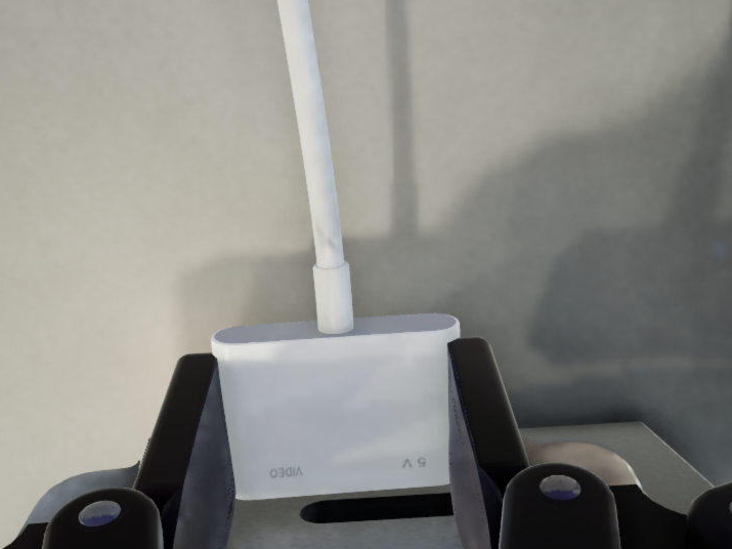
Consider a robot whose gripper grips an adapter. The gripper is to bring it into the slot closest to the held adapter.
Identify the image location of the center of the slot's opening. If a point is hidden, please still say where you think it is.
(419, 505)
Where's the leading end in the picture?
(344, 479)
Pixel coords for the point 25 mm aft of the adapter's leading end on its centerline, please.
(336, 333)
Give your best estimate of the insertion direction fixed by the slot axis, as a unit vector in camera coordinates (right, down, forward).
[0.06, 0.99, 0.11]
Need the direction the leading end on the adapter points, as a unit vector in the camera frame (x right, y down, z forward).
[0.04, 0.96, 0.29]
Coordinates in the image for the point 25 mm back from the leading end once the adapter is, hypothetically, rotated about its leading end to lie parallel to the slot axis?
(334, 326)
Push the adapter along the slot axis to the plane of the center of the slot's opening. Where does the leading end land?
(346, 510)
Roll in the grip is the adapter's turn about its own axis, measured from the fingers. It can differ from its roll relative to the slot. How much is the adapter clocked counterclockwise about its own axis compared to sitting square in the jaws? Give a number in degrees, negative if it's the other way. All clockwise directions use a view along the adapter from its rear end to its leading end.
3
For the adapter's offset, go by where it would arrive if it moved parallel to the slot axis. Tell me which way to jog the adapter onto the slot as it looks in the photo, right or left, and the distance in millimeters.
Right, 11.8 millimeters
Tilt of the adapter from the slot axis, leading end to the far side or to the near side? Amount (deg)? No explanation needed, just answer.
11 deg to the far side
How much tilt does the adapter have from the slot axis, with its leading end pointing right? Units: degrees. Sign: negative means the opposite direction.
-1
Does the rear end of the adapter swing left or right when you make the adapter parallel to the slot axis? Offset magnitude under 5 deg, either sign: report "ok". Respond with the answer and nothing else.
ok
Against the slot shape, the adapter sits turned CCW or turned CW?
CCW
